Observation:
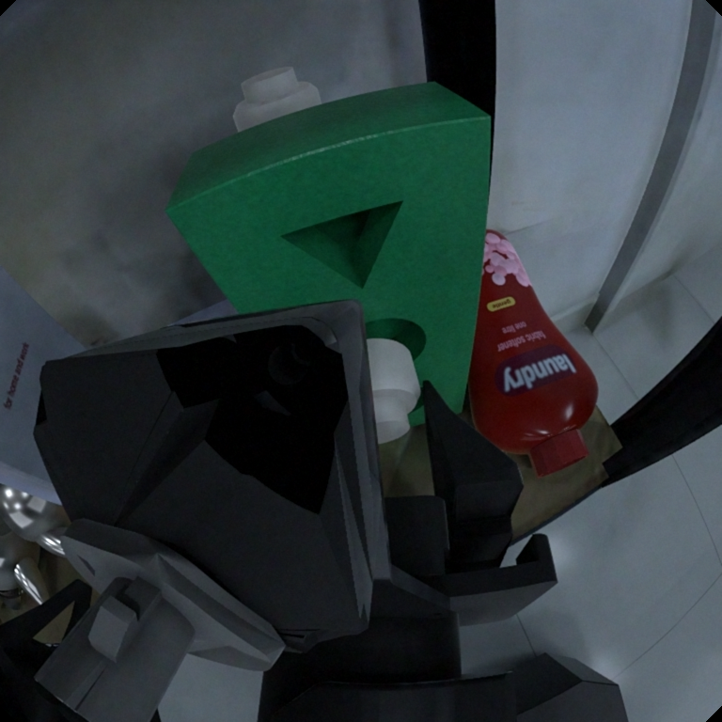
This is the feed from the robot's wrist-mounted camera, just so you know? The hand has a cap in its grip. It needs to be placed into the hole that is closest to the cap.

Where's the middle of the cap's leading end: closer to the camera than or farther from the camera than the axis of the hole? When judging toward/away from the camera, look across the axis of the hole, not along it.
Farther
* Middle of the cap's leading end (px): (365, 368)
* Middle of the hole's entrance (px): (380, 350)
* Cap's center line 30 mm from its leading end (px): (378, 426)
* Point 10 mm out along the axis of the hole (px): (385, 368)
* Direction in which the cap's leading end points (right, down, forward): [-0.18, -0.83, 0.53]
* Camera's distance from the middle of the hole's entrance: 16.5 cm
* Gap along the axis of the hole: 6.7 mm
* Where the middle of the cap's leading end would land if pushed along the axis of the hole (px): (362, 356)
